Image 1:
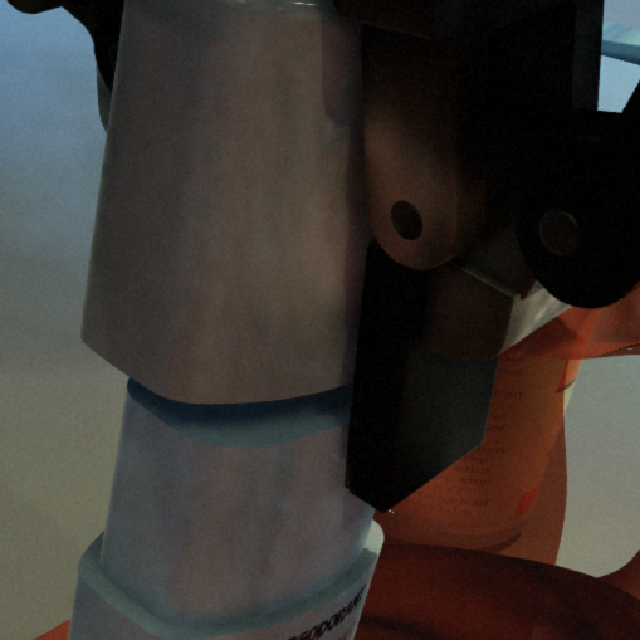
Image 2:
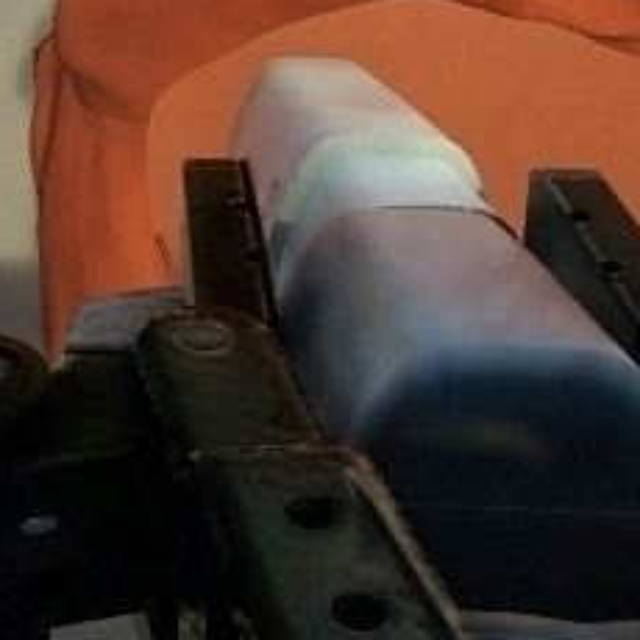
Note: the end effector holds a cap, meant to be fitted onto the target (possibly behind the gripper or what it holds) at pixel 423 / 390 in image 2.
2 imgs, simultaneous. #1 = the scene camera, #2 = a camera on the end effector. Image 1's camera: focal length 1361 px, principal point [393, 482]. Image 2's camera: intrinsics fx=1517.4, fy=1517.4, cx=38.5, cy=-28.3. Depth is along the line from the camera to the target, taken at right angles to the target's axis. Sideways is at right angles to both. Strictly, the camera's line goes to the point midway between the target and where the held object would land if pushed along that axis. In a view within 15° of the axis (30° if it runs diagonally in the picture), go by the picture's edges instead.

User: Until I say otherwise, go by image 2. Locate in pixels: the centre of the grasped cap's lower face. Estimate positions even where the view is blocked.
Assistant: [401, 423]

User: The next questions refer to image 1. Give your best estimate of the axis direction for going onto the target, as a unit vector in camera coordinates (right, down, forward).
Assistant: [-0.23, 0.82, 0.52]

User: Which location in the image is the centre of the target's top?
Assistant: [275, 377]

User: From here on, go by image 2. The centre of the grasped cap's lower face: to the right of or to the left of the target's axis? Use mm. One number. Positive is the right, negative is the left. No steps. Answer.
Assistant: -3.6

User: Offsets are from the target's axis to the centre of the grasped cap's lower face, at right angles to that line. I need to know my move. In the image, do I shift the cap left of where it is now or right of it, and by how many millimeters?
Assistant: Right of it, 3.6 mm

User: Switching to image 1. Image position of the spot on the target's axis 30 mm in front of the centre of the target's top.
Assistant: [323, 152]

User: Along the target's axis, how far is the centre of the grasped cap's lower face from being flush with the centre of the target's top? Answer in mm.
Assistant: 5.6 mm

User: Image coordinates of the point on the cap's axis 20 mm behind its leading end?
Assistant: [287, 178]

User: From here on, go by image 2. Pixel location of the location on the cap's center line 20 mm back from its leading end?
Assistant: [443, 508]

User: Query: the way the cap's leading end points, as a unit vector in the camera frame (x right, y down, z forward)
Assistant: [0.05, -0.08, 1.00]

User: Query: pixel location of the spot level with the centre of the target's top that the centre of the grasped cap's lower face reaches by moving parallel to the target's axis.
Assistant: [392, 403]

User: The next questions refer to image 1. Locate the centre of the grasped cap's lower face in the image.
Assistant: [257, 329]

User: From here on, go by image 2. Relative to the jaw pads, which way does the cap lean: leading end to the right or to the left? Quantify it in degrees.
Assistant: 0°

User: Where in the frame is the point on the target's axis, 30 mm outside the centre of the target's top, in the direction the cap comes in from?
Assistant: [492, 514]

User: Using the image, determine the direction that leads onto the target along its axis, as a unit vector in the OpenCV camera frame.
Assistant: [0.06, -0.08, 1.00]

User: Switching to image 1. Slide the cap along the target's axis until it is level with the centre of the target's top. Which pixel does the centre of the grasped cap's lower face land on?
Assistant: [249, 368]

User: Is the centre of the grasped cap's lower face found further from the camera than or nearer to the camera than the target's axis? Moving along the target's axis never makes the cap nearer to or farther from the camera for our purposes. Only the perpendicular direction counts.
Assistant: further

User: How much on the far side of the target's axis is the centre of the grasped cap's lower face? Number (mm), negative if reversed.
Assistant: +0.8
